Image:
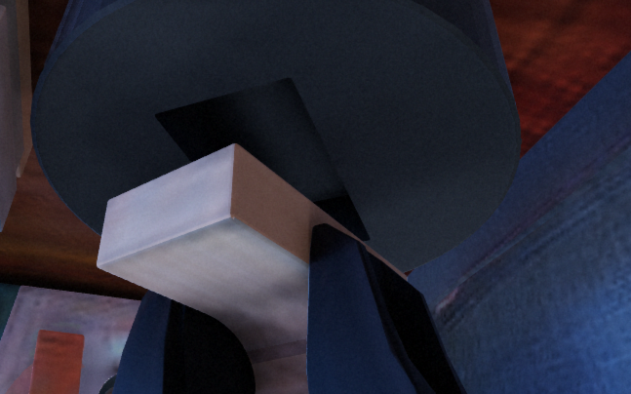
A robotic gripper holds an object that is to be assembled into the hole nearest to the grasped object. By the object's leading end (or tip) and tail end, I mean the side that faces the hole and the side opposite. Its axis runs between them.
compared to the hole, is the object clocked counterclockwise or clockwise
counterclockwise
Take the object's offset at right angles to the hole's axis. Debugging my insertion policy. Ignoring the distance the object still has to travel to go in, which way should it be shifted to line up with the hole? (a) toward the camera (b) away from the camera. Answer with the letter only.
b
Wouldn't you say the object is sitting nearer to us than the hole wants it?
Yes
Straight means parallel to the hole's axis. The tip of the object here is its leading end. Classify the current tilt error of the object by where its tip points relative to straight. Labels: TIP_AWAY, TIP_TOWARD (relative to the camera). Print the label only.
TIP_TOWARD
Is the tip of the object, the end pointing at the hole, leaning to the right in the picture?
No
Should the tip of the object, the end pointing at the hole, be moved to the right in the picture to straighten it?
Yes
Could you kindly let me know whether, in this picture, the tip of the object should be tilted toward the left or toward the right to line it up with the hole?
The tip should be tilted toward the right.
